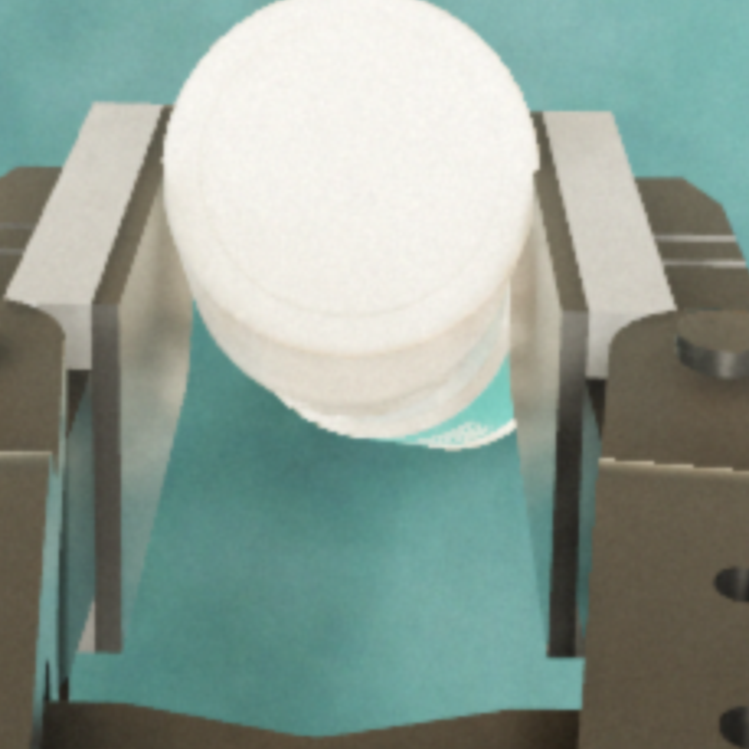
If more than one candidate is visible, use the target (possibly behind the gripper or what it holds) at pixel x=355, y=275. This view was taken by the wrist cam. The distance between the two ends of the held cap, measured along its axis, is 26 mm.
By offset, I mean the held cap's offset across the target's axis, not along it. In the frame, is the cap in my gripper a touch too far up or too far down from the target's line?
up
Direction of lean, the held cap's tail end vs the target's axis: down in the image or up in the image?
Up
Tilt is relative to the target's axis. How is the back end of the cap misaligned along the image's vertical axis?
Tilted up
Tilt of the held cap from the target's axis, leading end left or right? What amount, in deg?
9° left
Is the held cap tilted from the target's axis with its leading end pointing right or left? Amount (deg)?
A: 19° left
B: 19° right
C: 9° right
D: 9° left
D
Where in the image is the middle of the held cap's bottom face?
(348, 243)
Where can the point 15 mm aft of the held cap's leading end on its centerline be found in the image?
(350, 200)
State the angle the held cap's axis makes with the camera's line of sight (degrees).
12
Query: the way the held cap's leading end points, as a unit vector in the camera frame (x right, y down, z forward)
[-0.03, 0.38, 0.93]
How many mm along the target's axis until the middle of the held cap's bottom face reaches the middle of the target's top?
Unclear from nearly end-on: roughly 0 to 8 mm. A look from the side would help.
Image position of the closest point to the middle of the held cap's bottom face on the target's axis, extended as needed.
(346, 269)
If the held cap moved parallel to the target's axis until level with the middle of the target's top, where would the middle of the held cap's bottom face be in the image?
(358, 250)
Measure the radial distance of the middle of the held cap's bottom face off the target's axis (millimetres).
2.0
